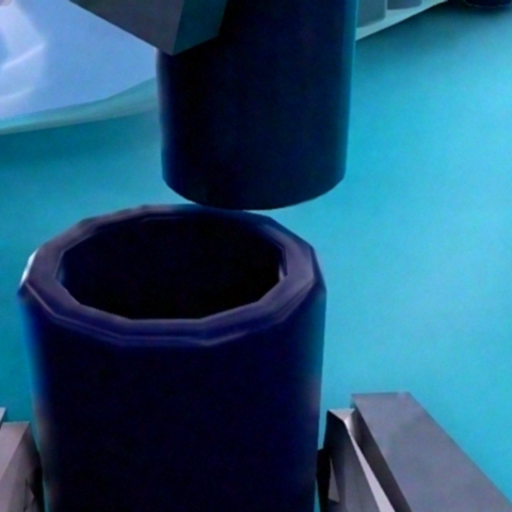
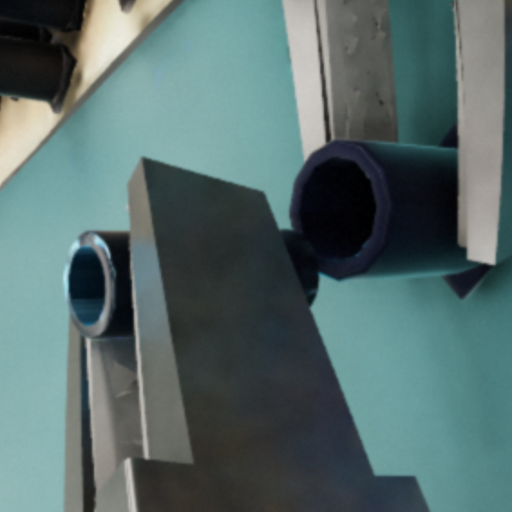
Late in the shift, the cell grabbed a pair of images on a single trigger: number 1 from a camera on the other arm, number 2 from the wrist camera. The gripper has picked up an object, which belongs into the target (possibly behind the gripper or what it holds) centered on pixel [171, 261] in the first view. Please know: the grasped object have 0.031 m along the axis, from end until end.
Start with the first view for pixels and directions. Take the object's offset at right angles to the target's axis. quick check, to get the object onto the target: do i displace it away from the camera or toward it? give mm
toward the camera, 10.2 mm
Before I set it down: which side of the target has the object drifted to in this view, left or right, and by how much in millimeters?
Right, 5.4 millimeters
